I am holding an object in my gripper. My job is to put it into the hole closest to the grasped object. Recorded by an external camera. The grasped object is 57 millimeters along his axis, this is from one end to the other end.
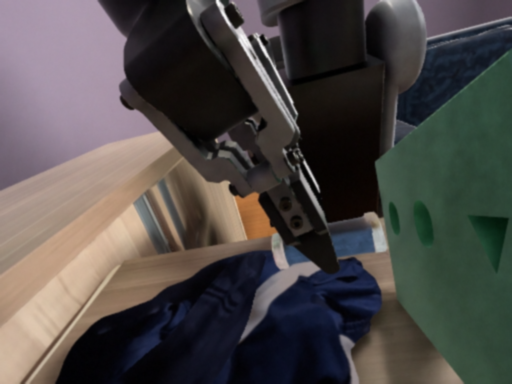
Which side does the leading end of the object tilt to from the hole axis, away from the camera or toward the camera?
Toward
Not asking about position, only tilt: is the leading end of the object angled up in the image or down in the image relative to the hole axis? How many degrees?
6.0° up
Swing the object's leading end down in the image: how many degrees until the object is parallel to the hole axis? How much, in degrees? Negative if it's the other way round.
6.0
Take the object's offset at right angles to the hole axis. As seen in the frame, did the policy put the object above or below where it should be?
Below
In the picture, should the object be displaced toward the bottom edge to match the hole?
No
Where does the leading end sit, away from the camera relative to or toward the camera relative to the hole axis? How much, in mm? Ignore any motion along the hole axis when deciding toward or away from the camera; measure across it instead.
1.9 mm away
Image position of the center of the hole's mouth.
(422, 223)
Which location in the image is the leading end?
(380, 230)
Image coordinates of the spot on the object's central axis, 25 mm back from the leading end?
(331, 240)
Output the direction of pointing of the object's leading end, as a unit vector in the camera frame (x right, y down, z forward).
[0.93, -0.25, -0.29]
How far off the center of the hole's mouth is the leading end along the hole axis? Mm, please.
19.2 mm
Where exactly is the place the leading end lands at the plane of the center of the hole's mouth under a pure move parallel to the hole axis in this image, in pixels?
(422, 226)
